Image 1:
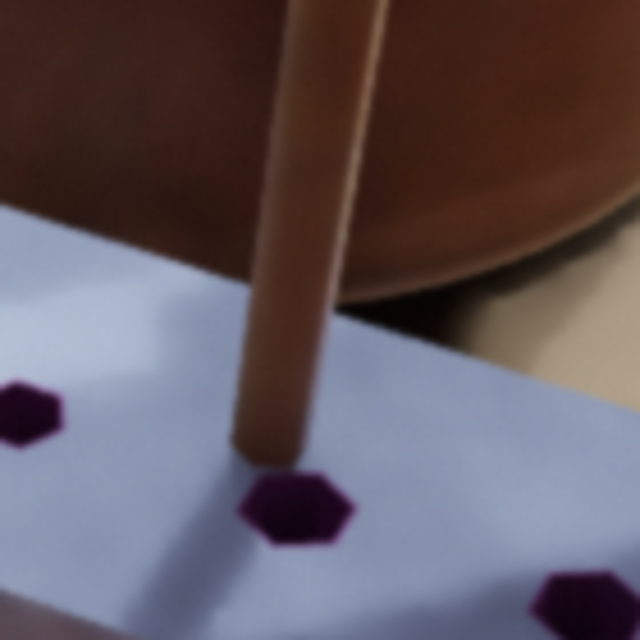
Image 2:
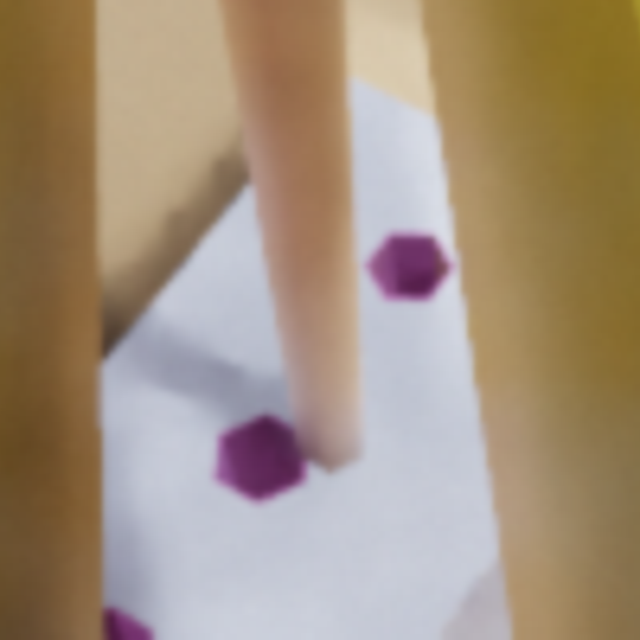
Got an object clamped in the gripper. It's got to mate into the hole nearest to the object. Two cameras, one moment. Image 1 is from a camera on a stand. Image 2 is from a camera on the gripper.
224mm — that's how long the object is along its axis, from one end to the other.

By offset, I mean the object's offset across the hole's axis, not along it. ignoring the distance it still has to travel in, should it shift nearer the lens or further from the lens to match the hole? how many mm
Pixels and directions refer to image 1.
nearer the lens, 4.5 mm

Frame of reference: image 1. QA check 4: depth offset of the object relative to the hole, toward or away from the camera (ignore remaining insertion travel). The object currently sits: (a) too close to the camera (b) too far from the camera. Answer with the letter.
b

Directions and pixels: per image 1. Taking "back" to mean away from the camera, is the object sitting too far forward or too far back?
too far back

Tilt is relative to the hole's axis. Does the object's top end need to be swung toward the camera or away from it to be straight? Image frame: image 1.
The top end needs to be swung toward the camera.

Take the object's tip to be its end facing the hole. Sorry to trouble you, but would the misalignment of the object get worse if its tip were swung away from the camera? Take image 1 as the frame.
No

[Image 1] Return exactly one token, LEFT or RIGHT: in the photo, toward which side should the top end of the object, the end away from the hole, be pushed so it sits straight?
LEFT

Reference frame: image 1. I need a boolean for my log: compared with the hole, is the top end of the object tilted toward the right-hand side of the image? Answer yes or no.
yes

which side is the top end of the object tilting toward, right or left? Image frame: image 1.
right

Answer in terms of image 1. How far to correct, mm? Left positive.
-1.9 mm

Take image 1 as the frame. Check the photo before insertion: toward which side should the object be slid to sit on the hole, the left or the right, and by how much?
The right, 1.9 mm
